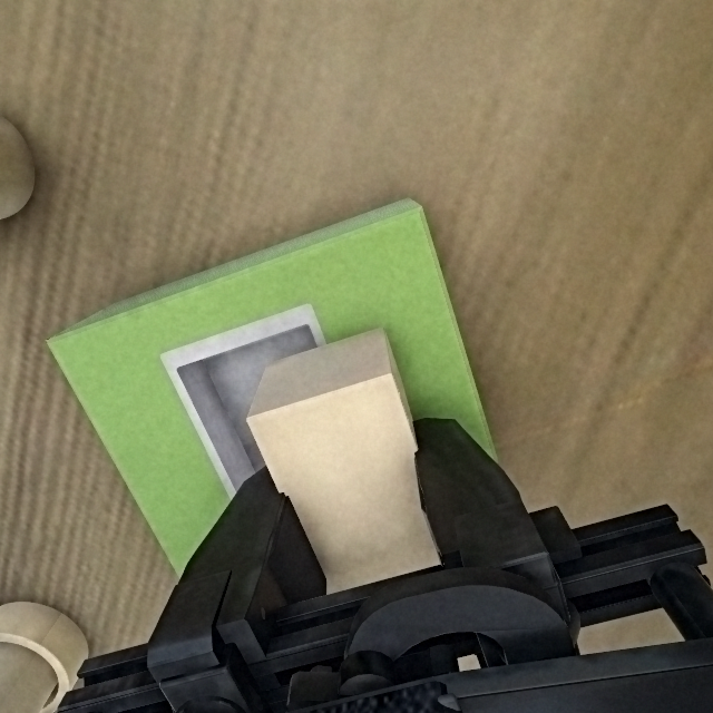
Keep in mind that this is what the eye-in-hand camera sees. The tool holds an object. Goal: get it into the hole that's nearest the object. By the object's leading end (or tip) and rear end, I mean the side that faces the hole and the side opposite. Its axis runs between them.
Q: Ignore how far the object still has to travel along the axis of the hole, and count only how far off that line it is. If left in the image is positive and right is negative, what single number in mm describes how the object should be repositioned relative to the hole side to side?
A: +18.5 mm
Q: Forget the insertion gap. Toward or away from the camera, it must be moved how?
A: Away from the camera
